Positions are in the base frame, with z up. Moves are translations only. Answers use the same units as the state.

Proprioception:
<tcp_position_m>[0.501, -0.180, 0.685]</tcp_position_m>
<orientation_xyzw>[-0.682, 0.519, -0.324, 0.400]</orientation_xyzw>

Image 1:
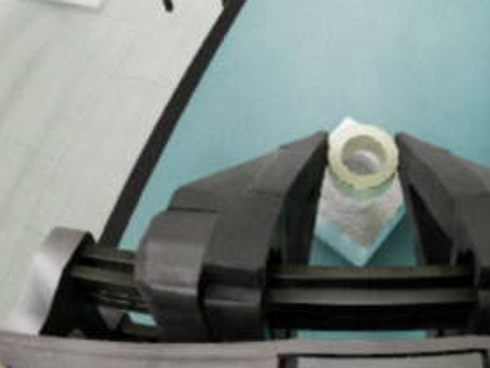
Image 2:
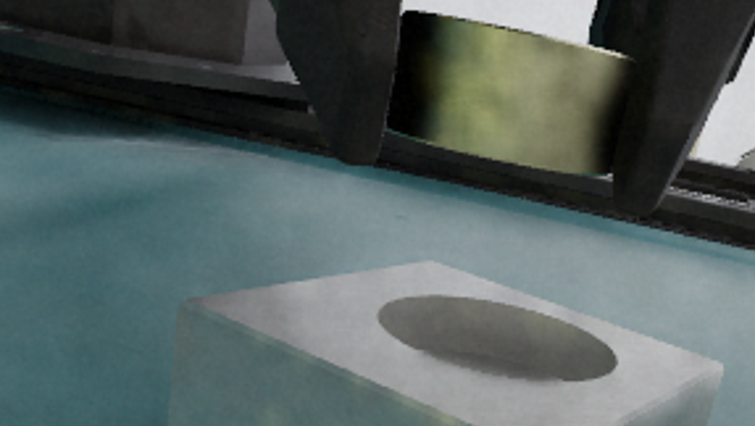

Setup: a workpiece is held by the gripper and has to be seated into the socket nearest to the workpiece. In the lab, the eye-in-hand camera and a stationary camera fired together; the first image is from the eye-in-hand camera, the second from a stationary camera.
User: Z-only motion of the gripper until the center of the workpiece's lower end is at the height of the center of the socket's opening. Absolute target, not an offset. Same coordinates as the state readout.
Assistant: [0.501, -0.180, 0.666]
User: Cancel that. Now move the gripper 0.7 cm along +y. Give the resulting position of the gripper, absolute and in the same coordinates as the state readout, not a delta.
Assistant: [0.501, -0.173, 0.685]
